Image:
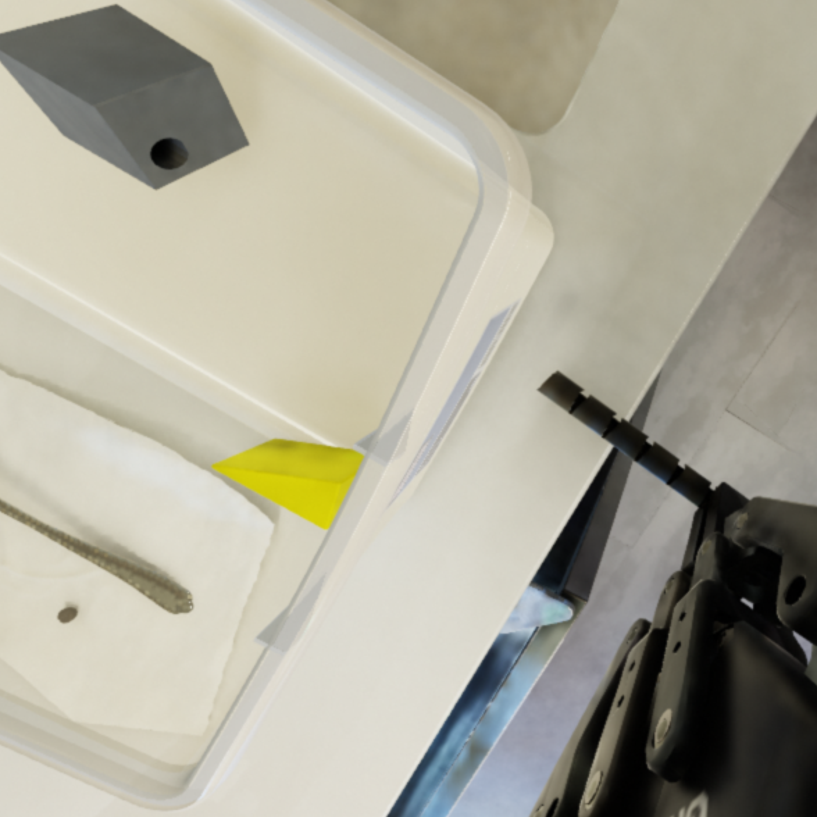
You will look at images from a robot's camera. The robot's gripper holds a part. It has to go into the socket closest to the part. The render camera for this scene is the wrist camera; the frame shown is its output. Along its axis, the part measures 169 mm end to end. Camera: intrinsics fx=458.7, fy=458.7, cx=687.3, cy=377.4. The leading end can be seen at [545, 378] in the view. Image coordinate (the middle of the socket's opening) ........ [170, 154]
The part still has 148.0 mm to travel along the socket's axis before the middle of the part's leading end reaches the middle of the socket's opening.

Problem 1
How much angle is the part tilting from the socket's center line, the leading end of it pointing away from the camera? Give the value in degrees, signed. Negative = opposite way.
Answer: +1
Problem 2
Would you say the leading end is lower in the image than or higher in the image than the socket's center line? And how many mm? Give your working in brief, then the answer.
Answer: Leading end at [545, 378], socket at [170, 154]
Gap along the axis ≈ 148.0 mm
Pushed straight in, it lands at [169, 152]
Its miss has a component of 0.7 px toward the top of the picture
Scale that way ≈ 2.99 px/mm
Offset = 0.7 / 2.99 = 0.2 mm
Answer: 0.2 mm higher
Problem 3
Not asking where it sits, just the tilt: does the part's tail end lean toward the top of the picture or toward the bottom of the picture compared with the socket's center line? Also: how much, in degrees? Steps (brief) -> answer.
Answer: Leading end at [545, 378]
50 mm back along its center line: [651, 455]
If it were straight, that would be at [657, 445]
The difference has a component of 11.4 px toward the bottom of the picture
At about 2.6 px/mm, that's 11.4 / 2.6 = 4.4 mm
Its tail end leans asin(4.4 / 50) = 5° that way, so its leading end points toward the top of the picture
Answer: 5 degrees down
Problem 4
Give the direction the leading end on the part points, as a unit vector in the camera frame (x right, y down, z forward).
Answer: [-0.80, -0.60, -0.07]
